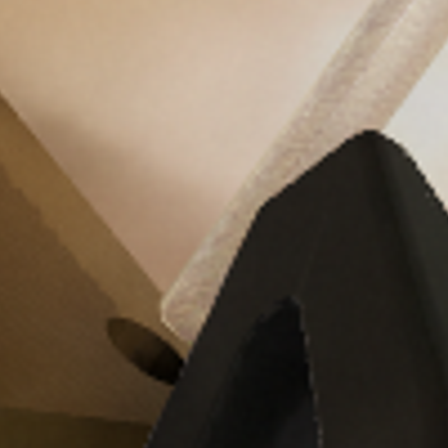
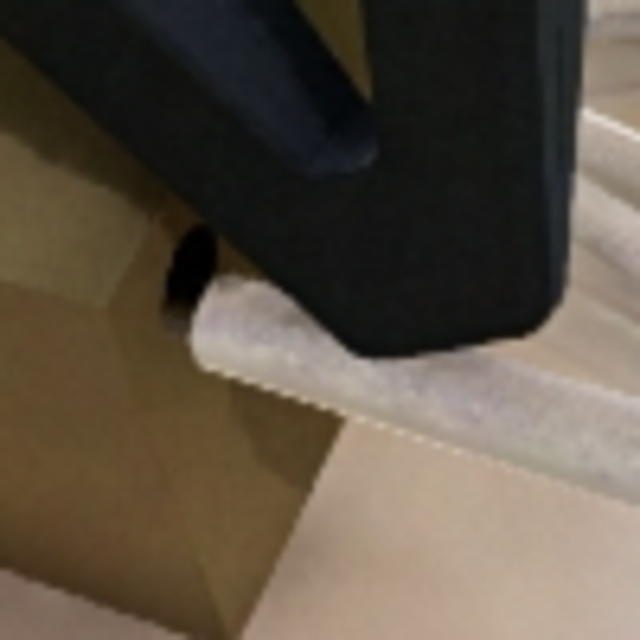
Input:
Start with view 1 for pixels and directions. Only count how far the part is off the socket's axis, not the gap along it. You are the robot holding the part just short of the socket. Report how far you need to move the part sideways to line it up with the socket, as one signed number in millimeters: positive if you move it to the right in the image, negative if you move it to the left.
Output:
-2 mm
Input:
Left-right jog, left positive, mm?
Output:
2 mm
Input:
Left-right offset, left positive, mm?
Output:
-2 mm
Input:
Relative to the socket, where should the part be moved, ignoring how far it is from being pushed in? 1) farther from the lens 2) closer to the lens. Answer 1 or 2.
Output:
2
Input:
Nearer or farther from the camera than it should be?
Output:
farther
